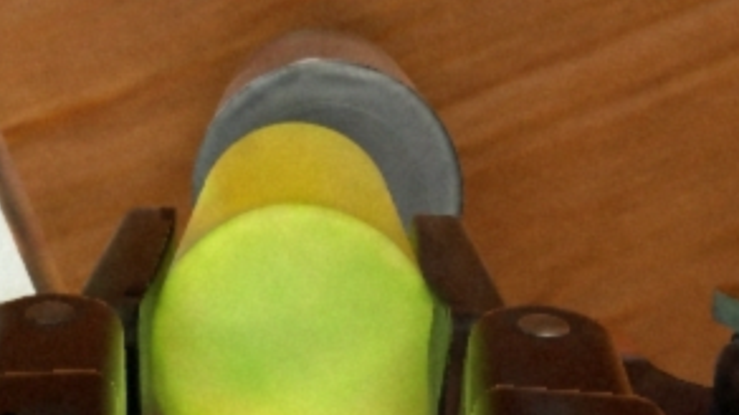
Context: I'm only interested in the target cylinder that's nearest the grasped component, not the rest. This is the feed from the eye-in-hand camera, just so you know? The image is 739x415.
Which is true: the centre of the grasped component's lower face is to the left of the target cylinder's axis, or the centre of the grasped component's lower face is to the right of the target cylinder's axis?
left
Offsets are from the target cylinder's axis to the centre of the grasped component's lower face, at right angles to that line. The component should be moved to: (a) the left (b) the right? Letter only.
b
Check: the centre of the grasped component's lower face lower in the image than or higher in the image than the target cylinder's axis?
lower
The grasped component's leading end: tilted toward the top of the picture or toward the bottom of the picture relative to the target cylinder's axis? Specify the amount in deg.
down, 1.5°
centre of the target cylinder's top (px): [327, 196]
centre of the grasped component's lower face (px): [295, 217]
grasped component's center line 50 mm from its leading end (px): [294, 322]
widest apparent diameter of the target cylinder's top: 274 px
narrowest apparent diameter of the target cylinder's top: 267 px
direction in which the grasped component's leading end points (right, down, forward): [0.03, -0.04, 1.00]
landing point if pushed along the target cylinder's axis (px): [295, 209]
